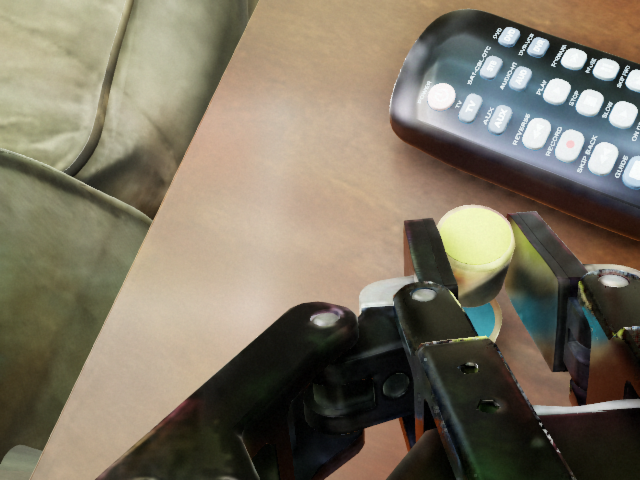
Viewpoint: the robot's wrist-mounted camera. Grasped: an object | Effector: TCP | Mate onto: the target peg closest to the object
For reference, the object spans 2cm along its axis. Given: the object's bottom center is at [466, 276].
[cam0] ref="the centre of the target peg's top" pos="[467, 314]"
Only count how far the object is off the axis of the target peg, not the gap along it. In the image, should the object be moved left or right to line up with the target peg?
Right
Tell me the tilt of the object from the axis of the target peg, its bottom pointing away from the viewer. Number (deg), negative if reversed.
-9
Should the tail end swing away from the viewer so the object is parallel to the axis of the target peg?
no
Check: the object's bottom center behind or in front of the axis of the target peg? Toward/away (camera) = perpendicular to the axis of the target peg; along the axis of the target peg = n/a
behind
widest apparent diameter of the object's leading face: 74 px
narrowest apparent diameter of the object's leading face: 62 px
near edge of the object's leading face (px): [458, 307]
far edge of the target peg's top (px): [474, 283]
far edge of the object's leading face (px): [473, 247]
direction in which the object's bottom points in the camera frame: [0.06, 0.54, 0.84]
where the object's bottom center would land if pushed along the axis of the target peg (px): [463, 289]
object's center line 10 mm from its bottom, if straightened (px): [469, 261]
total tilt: 9°
